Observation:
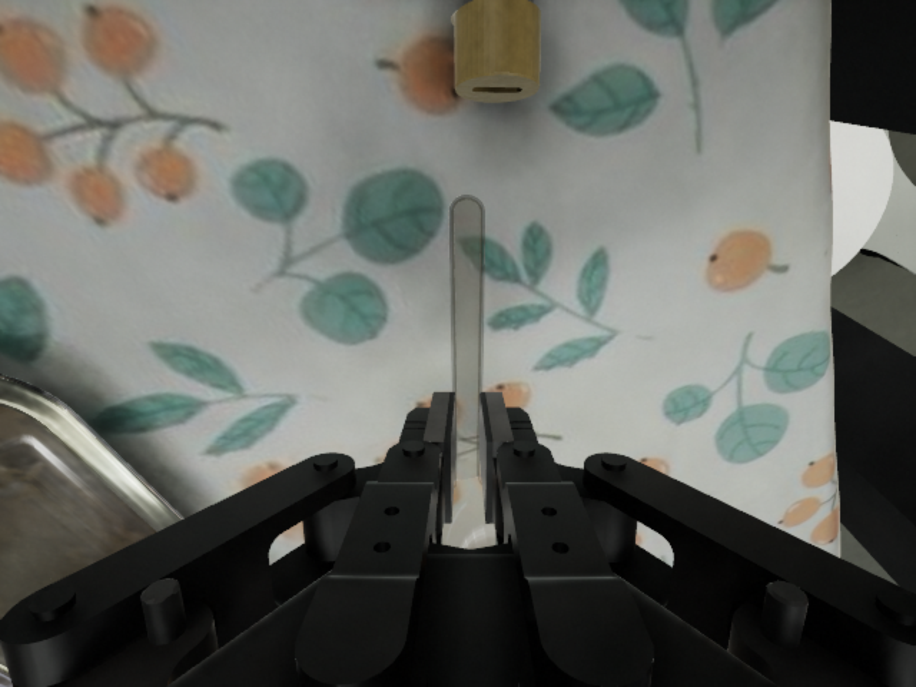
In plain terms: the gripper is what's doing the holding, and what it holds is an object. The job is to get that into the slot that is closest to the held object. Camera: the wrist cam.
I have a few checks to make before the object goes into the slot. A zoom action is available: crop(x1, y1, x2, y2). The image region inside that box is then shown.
crop(270, 50, 590, 370)
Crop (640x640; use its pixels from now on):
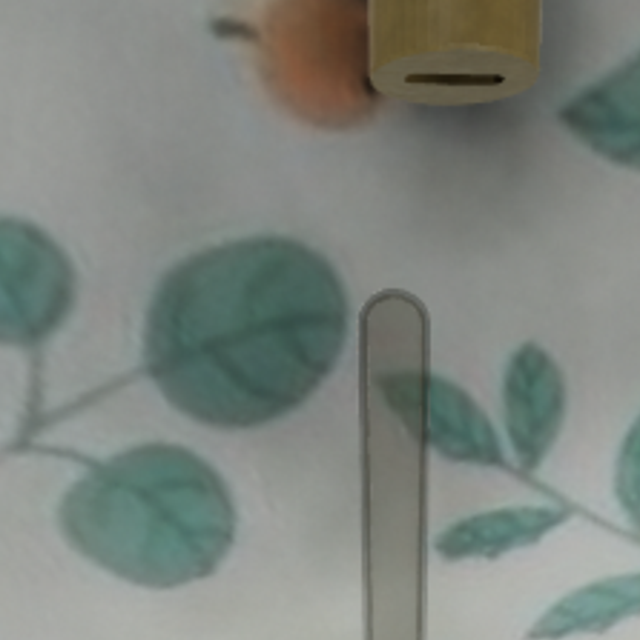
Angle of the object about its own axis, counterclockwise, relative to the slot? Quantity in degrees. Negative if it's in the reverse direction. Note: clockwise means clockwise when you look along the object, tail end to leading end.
-14
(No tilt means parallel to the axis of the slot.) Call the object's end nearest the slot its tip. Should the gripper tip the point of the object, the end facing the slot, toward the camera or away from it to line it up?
Away from it
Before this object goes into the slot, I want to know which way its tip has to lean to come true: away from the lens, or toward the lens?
Away from the lens
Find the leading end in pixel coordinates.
(394, 288)
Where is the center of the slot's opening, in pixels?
(454, 79)
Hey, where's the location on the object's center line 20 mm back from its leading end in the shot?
(393, 433)
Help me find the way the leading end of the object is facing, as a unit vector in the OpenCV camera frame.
[0.00, -0.97, -0.24]
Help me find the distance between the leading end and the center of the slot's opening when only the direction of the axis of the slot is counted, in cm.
2.65
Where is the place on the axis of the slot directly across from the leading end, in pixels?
(453, 285)
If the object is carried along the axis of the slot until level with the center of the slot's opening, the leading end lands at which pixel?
(393, 85)
